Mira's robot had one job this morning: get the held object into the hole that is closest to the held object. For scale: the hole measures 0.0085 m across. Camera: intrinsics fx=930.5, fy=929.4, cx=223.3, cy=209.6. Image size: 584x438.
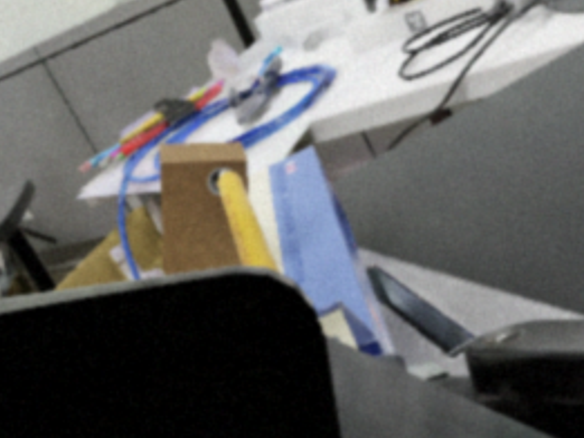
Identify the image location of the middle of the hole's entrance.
x=222, y=181

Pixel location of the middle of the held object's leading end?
x=226, y=174

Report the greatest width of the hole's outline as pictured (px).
24

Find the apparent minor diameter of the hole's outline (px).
23

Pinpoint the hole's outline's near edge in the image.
x=219, y=170

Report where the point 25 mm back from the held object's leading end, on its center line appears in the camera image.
x=233, y=193

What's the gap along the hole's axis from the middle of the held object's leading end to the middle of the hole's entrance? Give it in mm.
Hard to tell from this far: roughly 0 to 32 mm. A closer look would settle it.

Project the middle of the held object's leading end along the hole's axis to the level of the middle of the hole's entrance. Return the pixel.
x=222, y=161

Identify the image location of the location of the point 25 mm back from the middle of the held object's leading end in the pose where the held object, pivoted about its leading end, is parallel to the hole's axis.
x=232, y=195

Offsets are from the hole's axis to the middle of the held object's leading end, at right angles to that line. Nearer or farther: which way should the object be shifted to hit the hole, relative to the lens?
Farther

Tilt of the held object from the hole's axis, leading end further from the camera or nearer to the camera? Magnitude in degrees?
1.5° further
